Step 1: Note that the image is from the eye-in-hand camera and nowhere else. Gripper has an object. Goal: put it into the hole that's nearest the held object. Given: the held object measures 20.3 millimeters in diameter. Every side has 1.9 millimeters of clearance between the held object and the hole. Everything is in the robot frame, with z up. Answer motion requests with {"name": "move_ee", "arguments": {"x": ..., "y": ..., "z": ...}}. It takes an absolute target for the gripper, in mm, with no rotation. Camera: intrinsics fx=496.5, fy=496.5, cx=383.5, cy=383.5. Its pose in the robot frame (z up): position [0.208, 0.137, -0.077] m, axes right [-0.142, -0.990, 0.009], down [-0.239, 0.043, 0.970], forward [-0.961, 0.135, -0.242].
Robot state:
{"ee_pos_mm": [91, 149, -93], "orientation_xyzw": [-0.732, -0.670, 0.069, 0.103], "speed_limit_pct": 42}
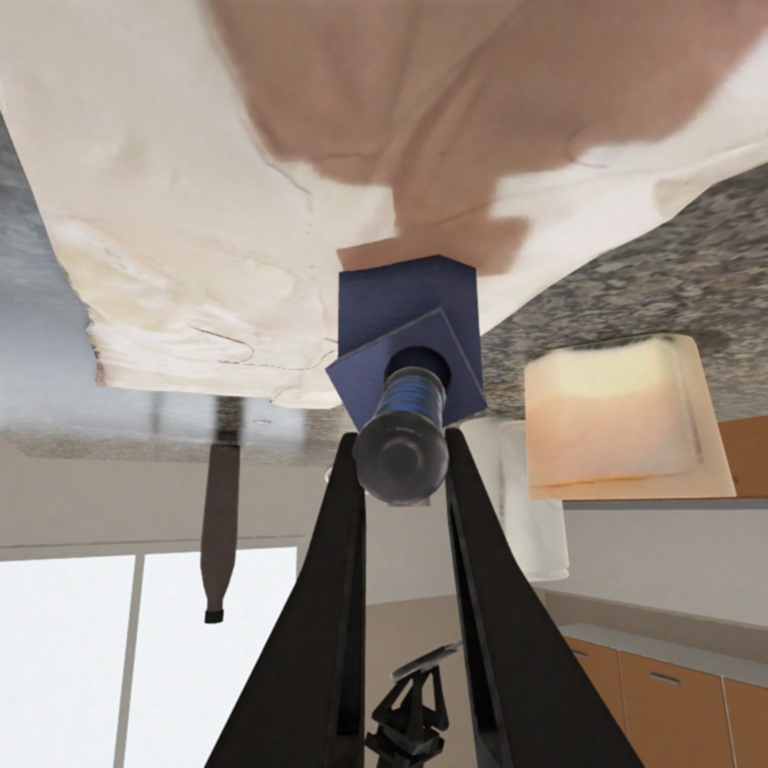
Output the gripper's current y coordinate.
149 mm
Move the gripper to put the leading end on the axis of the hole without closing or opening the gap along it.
{"name": "move_ee", "arguments": {"x": 92, "y": 149, "z": -95}}
